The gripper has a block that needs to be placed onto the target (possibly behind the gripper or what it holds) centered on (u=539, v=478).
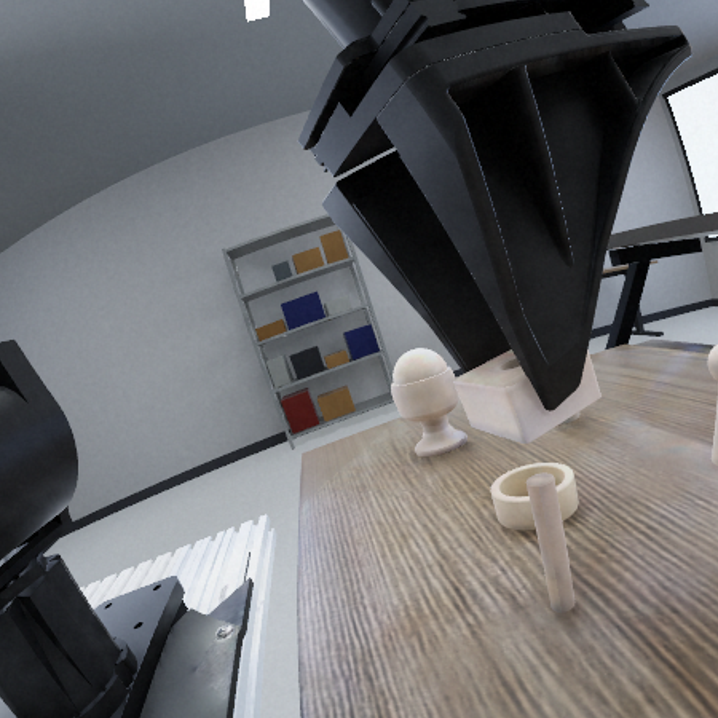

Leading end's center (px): (533, 412)
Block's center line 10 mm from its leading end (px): (522, 380)
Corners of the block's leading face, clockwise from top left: (468, 427), (538, 387), (603, 396), (526, 445)
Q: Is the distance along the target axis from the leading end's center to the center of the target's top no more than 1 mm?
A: No
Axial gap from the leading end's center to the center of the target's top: 20.5 mm
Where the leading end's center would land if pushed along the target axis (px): (547, 476)
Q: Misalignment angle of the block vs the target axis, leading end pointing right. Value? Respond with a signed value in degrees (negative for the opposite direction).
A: +6
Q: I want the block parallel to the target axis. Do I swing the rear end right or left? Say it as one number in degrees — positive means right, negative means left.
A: +6
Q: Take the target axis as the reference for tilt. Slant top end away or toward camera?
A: away
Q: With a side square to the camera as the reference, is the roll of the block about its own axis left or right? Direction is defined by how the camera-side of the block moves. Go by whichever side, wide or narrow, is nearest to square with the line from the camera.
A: Right
